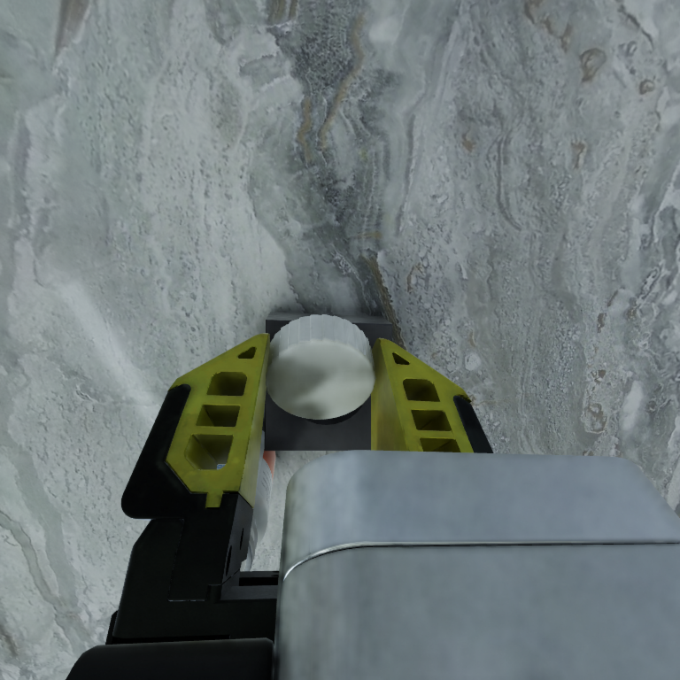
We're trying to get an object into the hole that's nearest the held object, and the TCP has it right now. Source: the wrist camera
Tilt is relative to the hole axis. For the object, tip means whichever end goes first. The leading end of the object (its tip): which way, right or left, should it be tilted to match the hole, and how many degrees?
Left, 6°
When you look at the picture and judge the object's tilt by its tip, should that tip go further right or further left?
The tip should go further left.
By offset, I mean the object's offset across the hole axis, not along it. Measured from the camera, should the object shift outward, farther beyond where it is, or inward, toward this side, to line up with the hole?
Outward
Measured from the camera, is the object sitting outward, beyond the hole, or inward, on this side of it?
Inward
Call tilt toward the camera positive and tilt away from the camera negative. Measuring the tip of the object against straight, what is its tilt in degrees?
+24°
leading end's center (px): [320, 357]
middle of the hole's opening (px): [327, 386]
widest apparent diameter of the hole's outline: 84 px
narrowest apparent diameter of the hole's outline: 79 px
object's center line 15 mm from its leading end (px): [321, 383]
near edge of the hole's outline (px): [320, 345]
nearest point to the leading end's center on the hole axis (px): [333, 412]
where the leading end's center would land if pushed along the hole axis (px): [316, 339]
